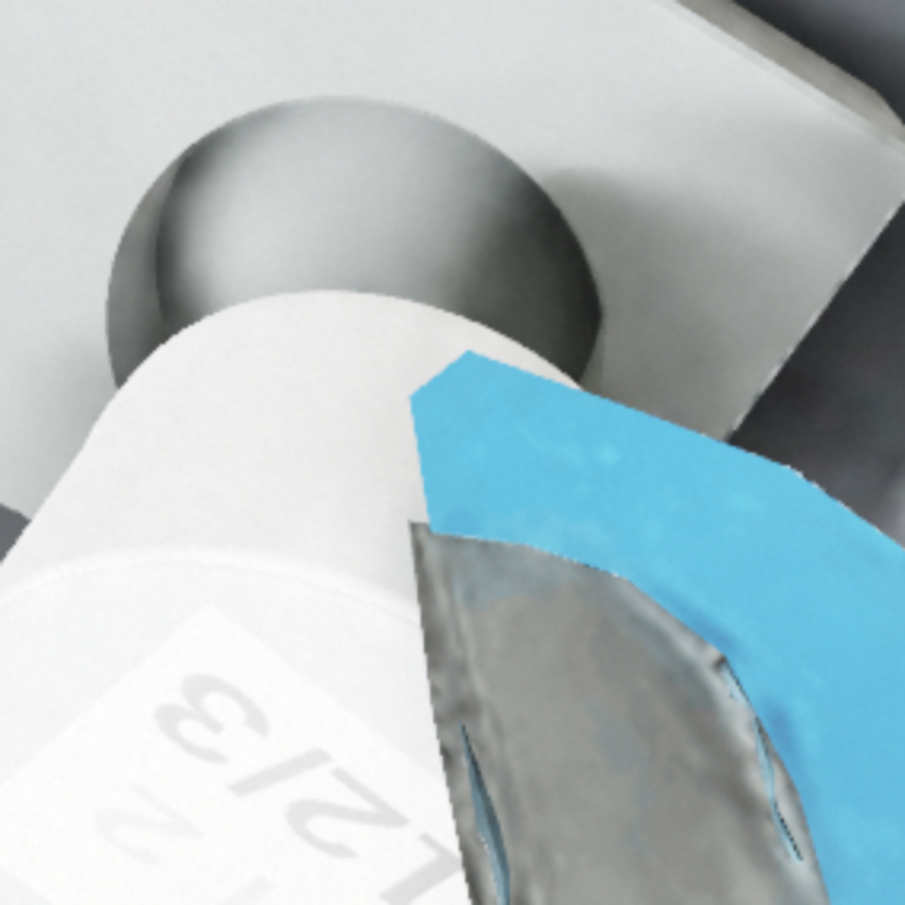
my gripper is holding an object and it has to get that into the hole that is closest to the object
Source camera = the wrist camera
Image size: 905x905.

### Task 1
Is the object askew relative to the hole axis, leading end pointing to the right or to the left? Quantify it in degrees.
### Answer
4 degrees right

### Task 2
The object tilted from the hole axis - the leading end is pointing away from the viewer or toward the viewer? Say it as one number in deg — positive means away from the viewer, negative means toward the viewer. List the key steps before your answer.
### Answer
Leading end at (375, 564)
20 mm back along its center line: (292, 769)
If it were straight, that would be at (327, 740)
The difference has a component of 41.9 px away from the viewer
At about 14.54 px/mm, that's 41.9 / 14.54 = 2.9 mm
Its tail end leans asin(2.9 / 20) = 8° that way, so its leading end points toward the viewer
Final answer: -8
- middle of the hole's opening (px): (351, 348)
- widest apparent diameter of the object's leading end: 610 px
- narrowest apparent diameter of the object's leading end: 480 px
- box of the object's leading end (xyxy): [88, 287, 682, 792]
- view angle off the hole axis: 23 degrees
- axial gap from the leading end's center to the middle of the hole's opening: 32.4 mm
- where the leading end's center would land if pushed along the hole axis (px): (425, 382)
